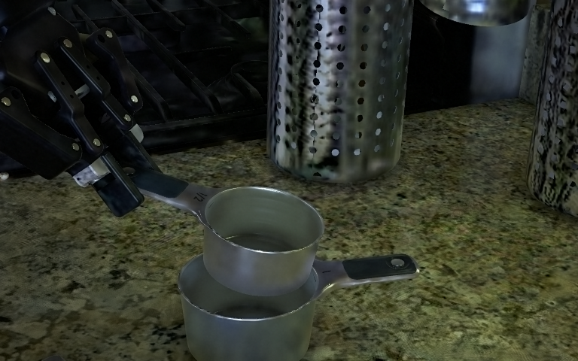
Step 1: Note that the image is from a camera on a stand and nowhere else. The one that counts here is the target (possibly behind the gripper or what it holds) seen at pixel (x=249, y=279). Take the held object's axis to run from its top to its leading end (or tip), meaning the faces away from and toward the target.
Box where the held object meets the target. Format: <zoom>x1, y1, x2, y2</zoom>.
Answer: <zoom>130, 111, 380, 361</zoom>
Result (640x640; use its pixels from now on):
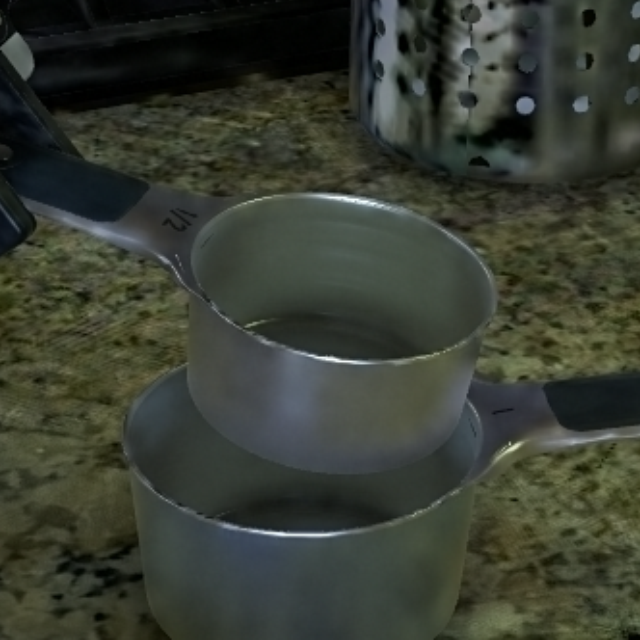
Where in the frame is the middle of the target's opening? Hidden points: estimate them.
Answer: [304, 429]
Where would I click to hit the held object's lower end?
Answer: [323, 394]
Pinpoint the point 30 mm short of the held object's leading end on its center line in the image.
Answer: [340, 289]
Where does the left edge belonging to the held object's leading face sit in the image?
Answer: [187, 379]
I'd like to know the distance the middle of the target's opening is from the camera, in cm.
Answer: 59.5 cm
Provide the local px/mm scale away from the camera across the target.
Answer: 2.3
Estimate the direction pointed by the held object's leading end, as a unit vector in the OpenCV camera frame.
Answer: [-0.15, 0.86, 0.49]
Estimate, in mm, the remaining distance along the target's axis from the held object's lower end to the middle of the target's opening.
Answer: 7.0 mm
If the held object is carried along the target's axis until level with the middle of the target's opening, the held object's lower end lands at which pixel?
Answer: [323, 419]
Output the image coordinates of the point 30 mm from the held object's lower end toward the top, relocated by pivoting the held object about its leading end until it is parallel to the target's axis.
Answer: [325, 284]
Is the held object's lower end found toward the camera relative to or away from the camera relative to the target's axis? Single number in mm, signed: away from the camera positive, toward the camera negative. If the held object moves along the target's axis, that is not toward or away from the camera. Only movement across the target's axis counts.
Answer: 4.7
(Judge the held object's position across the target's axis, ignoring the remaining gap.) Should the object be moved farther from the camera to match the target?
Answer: No
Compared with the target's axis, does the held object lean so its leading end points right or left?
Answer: Left
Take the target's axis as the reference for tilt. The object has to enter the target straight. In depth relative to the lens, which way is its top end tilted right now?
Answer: Toward the lens
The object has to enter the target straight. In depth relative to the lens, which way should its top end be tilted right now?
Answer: Away from the lens
